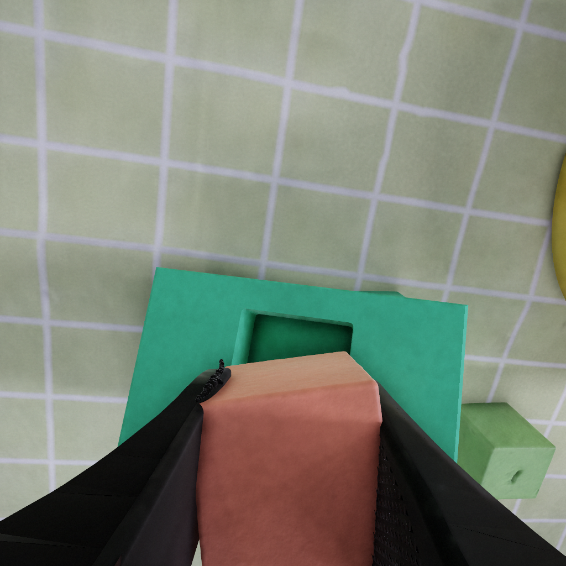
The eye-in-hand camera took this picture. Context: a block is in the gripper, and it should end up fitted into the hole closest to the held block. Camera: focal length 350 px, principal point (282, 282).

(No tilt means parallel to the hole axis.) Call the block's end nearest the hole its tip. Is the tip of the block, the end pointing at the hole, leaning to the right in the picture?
No

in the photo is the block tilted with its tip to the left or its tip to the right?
left

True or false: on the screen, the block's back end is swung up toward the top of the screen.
False

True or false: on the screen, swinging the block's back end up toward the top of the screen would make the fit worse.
False

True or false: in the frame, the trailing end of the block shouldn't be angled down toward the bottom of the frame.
True

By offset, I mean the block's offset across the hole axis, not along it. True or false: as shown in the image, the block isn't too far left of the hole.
True

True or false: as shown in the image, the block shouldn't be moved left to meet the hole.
False

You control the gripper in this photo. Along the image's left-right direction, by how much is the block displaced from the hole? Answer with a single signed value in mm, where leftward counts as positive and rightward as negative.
-3 mm

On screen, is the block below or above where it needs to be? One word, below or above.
below

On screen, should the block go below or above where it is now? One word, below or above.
above

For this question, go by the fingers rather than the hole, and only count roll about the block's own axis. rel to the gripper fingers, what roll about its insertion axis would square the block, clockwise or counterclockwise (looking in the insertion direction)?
clockwise

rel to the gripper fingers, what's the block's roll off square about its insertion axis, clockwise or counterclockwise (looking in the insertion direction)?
counterclockwise

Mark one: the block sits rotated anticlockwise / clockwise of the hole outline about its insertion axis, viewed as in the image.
anticlockwise

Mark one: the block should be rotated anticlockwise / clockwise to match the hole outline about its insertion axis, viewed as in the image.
clockwise

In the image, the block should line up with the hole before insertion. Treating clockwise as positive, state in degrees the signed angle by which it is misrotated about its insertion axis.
-15°
